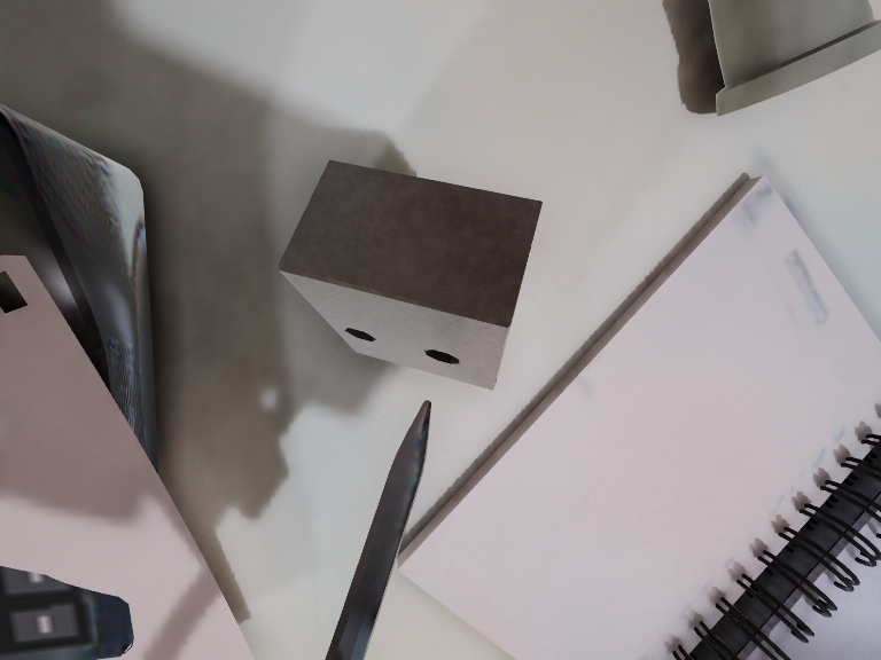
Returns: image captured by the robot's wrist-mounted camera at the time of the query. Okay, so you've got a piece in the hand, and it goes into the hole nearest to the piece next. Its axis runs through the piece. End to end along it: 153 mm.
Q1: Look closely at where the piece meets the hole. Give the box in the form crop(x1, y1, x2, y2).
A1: crop(350, 320, 560, 530)
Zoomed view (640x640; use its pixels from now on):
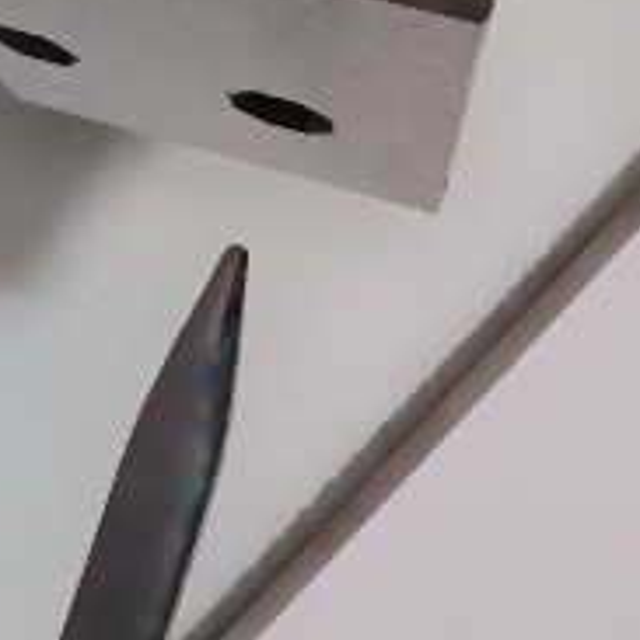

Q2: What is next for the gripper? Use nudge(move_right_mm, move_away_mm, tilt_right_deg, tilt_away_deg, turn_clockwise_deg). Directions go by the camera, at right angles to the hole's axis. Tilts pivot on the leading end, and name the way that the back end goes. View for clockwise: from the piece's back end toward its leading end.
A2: nudge(0.0, -3.5, 0, -2, 0)

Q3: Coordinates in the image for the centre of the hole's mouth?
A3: (281, 113)

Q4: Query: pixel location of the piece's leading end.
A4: (239, 244)

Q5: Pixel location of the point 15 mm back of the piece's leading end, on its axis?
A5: (180, 435)

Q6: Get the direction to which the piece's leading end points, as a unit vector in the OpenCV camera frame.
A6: [0.29, -0.92, 0.27]

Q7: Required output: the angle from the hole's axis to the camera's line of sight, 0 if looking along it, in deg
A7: 76

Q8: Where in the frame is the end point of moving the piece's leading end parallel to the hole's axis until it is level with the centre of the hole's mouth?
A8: (277, 123)

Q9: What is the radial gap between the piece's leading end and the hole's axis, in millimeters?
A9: 3.5
